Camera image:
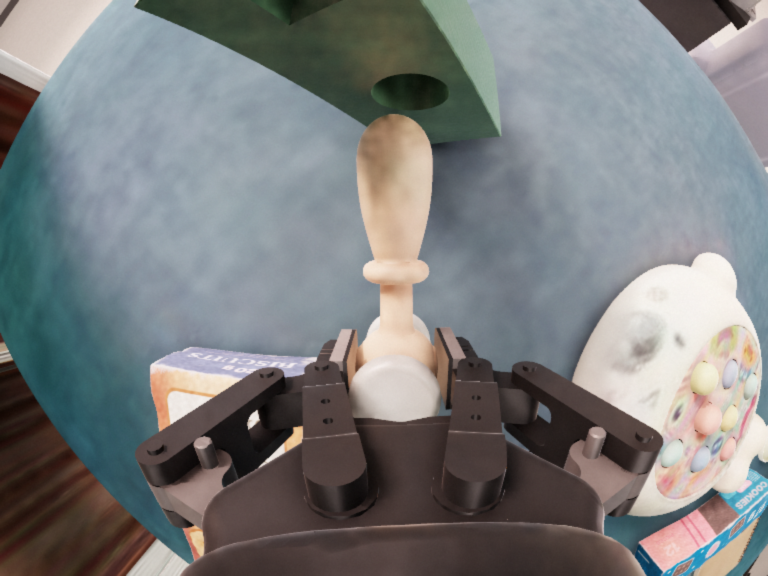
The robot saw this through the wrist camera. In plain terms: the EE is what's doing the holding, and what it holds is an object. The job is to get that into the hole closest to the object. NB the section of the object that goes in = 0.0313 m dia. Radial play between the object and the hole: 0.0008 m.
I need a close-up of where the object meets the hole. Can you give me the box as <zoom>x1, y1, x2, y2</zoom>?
<zoom>180, 0, 620, 440</zoom>
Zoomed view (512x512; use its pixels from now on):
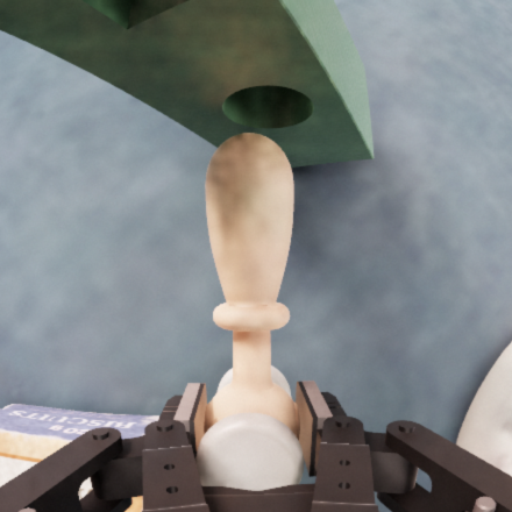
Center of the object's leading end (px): [248, 134]
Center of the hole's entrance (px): [268, 109]
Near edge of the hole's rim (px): [269, 85]
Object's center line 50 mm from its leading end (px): [250, 270]
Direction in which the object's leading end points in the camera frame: [-0.01, -0.98, -0.19]
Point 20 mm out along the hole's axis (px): [268, 157]
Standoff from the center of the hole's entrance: 9.4 mm
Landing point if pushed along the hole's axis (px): [248, 112]
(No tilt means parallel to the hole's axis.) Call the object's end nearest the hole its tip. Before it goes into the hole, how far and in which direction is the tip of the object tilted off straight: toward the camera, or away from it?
8° toward the camera
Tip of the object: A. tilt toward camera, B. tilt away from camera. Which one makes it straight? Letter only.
B
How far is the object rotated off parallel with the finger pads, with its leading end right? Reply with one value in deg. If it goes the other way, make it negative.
+1
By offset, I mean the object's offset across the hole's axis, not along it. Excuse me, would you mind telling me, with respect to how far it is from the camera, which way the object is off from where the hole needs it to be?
Too far from the camera
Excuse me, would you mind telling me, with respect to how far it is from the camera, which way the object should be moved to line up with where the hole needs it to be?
Nearer the camera
